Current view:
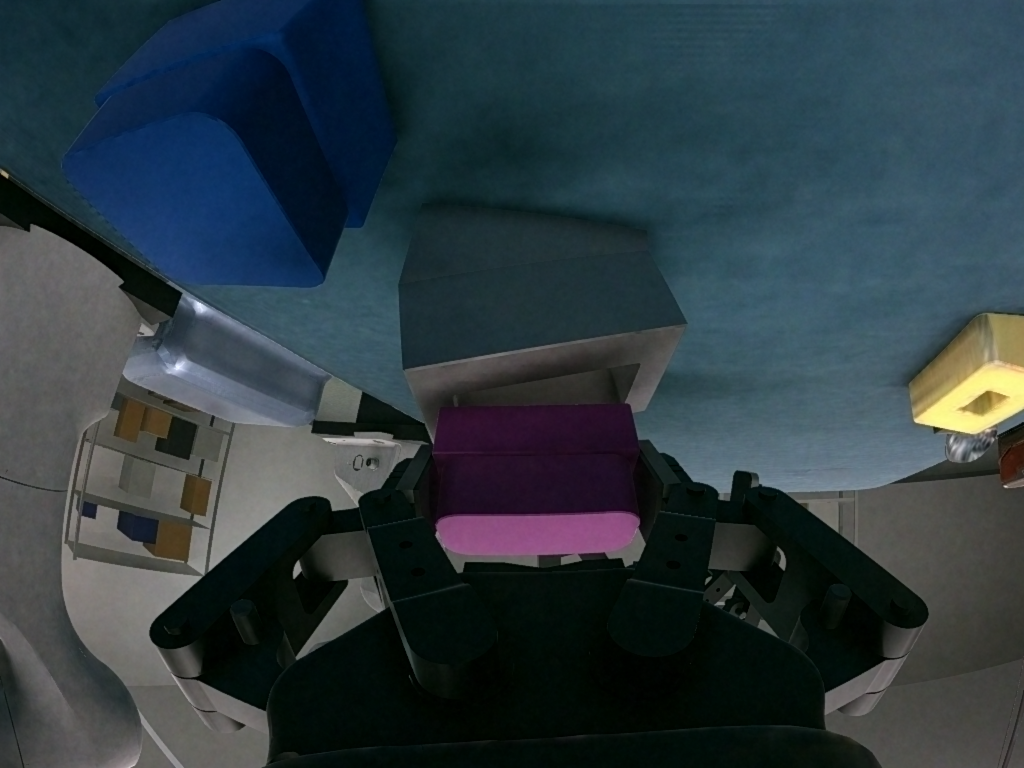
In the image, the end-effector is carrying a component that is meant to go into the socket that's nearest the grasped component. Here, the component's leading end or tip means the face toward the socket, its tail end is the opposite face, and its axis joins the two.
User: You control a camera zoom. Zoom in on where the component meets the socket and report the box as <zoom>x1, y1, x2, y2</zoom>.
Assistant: <zoom>360, 250, 790, 680</zoom>
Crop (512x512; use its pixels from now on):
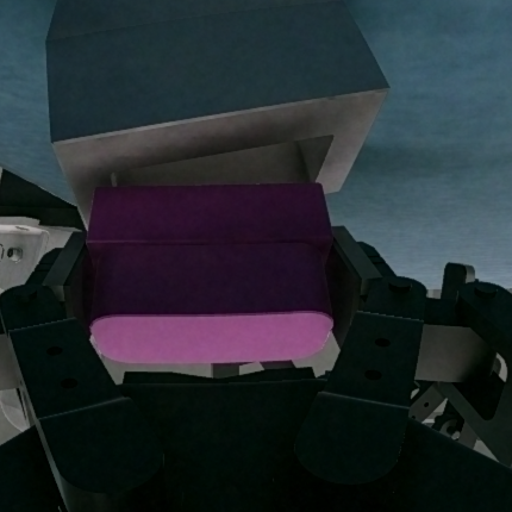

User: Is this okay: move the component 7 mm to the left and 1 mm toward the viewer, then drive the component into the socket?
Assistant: Not yet. That move goes the wrong way. Swing the component's tail end 8.7° to the right and 15.7° away from the viewer, pivoting on its leading end. Move the component 7 mm to the right and 1 mm toward the viewer. Then slide it straight in.

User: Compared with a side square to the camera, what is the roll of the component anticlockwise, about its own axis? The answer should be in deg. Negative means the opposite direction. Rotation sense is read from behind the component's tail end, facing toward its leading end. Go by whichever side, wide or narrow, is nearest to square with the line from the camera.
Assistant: -1.4

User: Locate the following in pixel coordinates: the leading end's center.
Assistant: [208, 220]

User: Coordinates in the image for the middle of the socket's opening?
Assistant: [223, 181]

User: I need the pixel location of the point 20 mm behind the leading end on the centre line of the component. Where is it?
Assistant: [210, 278]

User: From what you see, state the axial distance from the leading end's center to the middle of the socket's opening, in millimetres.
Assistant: 10 mm

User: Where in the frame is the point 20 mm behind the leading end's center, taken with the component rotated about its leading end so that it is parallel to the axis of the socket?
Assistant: [223, 284]

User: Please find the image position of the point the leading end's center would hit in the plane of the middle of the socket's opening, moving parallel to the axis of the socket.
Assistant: [201, 189]
